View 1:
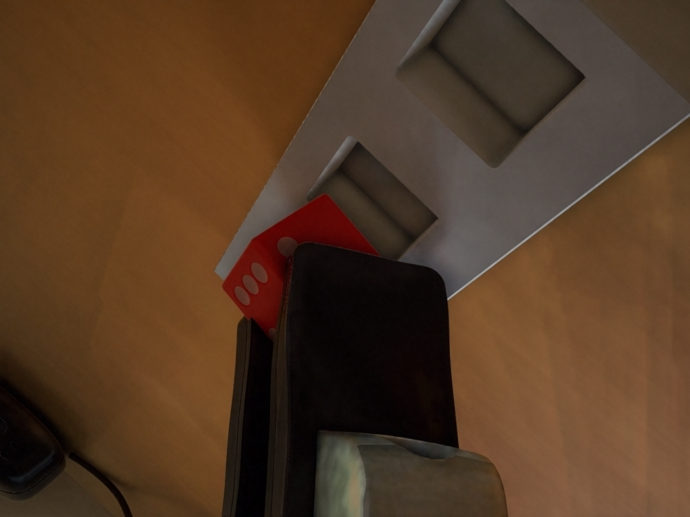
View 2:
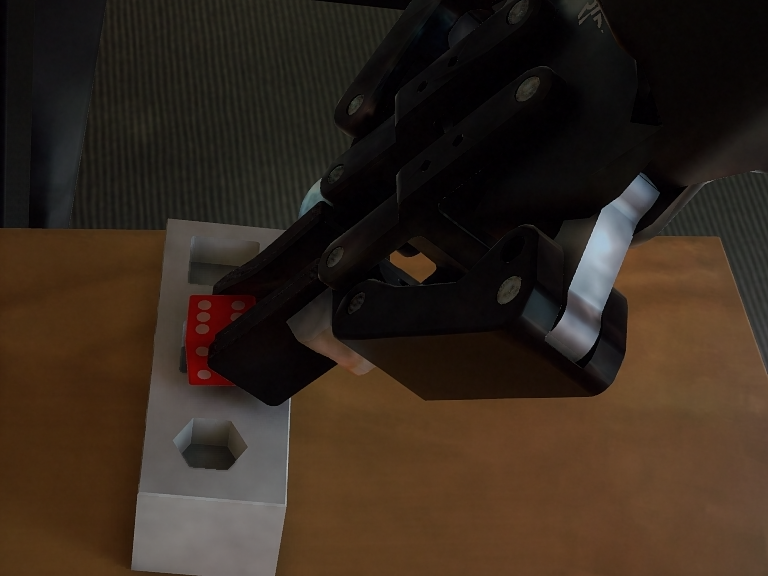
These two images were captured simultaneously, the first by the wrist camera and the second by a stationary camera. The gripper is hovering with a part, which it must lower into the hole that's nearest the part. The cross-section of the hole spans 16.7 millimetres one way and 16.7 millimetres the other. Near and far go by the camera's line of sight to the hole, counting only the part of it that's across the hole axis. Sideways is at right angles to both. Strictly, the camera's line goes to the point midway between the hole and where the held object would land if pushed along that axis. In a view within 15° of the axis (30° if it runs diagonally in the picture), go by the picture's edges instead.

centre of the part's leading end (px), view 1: [339, 253]
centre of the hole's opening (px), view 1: [368, 208]
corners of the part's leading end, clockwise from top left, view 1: [327, 189], [396, 270], [351, 312], [289, 239]
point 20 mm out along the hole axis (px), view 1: [281, 293]
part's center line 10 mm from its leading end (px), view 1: [293, 287]
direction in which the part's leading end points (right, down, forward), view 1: [0.64, -0.48, 0.60]
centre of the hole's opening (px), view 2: [217, 349]
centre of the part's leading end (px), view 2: [223, 363]
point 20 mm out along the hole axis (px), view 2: [224, 288]
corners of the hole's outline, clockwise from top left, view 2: [183, 319], [255, 326], [252, 378], [178, 372]
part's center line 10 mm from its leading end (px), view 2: [221, 332]
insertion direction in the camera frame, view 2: [-0.14, 0.70, 0.70]
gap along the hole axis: 3.6 mm
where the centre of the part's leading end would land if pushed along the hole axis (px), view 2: [222, 373]
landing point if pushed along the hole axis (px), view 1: [353, 240]
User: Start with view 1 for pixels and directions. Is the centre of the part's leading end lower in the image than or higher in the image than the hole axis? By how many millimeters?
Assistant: lower, 1.8 mm
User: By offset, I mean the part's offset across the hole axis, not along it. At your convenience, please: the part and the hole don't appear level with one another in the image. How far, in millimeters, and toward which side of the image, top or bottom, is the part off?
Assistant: Toward the bottom, 1.8 mm
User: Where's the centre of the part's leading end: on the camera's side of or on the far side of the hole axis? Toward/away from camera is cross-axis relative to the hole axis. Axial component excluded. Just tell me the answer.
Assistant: far side
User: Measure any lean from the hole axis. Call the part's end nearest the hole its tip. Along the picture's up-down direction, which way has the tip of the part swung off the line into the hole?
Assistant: Downward
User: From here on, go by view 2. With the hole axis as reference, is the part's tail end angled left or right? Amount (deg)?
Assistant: left, 7°
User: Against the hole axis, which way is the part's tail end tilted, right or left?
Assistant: left
